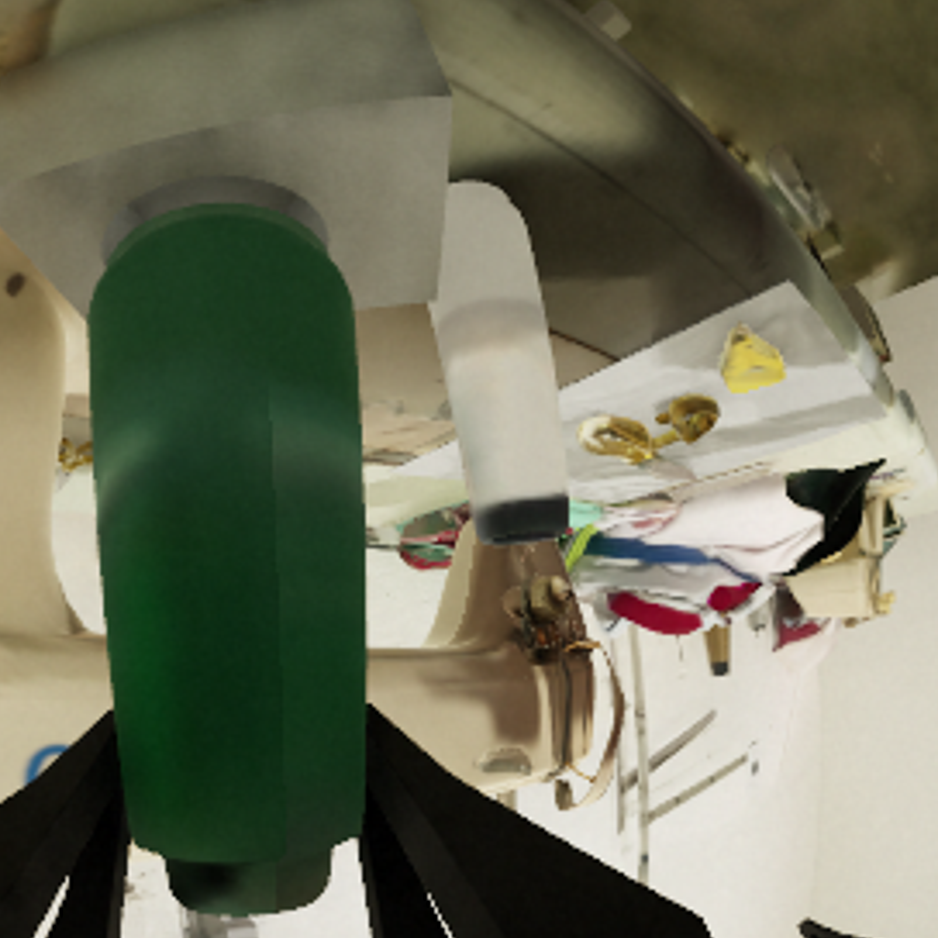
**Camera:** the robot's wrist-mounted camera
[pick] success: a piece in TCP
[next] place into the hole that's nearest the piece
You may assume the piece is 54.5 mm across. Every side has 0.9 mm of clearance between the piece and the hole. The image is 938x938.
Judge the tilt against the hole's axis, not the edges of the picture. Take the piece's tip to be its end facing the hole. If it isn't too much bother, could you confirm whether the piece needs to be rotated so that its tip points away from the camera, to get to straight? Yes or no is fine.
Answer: No
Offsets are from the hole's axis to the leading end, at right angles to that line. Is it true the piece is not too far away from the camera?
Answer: Yes
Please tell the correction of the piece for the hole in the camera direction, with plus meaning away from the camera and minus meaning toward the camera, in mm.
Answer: +14.7 mm
